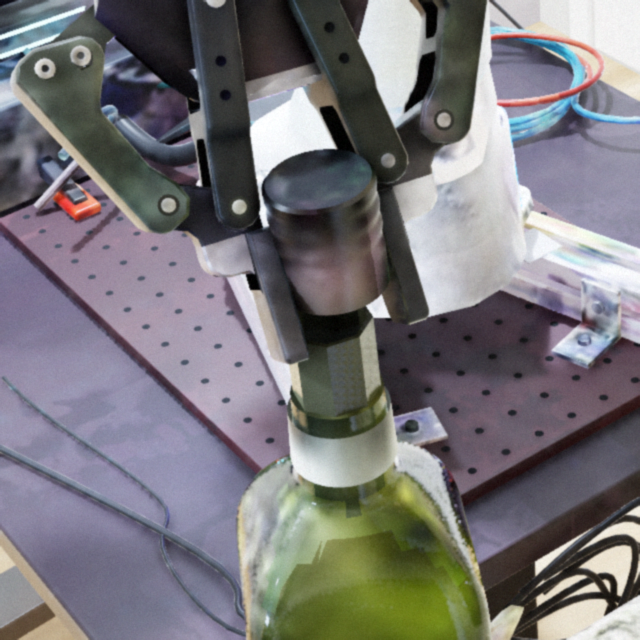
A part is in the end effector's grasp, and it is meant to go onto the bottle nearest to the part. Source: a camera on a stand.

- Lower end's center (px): [334, 281]
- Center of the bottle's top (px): [327, 319]
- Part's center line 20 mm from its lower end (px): [324, 222]
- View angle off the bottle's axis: 53°
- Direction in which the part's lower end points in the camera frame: [0.14, 0.78, 0.61]
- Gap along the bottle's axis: 14.0 mm
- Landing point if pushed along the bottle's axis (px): [339, 321]
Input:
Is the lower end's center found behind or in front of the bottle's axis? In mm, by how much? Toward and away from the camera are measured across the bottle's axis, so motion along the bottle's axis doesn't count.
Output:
In front, 1.4 mm
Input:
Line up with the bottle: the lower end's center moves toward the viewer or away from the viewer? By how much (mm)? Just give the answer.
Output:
Away, 1.4 mm
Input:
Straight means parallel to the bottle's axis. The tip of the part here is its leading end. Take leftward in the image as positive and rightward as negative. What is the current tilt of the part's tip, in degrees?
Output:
-2°
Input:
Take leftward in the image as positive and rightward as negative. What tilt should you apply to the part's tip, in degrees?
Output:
2°
